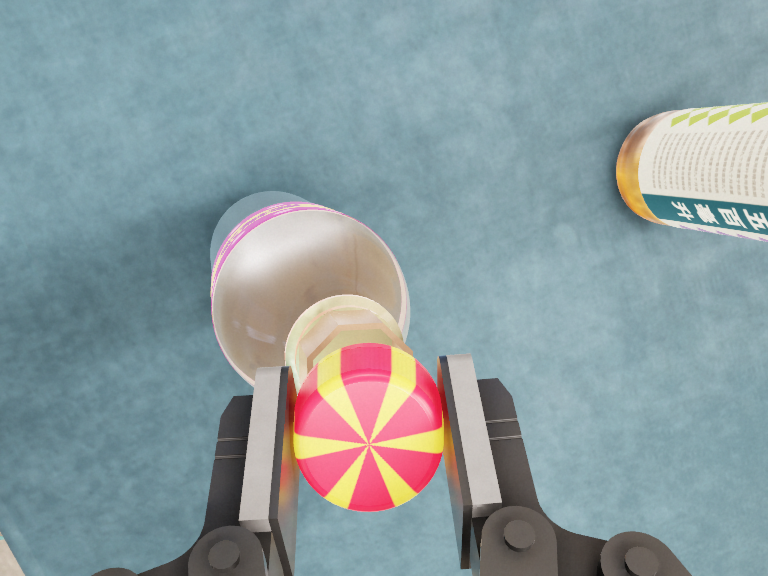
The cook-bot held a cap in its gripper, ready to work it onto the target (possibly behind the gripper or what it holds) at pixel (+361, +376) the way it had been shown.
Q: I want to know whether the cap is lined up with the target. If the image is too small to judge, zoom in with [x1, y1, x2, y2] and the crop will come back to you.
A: [210, 250, 470, 510]
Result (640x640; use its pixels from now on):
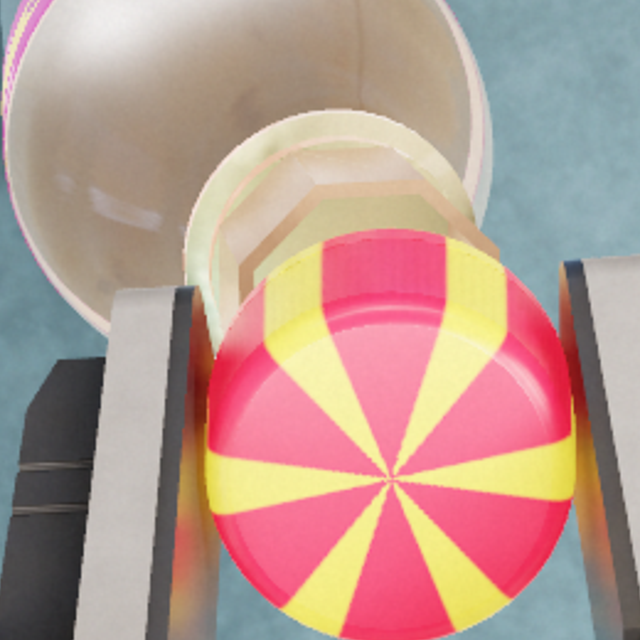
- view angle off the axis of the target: 20°
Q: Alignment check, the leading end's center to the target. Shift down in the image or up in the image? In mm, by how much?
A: up, 6 mm
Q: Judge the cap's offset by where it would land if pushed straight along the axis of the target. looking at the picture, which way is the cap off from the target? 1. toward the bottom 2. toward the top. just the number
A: 1
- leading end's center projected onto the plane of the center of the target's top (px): [371, 371]
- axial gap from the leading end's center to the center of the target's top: 8 mm
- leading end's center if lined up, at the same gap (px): [391, 338]
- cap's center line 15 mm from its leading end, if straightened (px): [430, 463]
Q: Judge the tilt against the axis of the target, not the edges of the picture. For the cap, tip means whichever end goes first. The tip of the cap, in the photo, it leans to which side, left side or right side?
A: right
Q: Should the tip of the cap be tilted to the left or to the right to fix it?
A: The tip should be tilted to the left.
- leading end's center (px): [391, 401]
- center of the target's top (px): [371, 310]
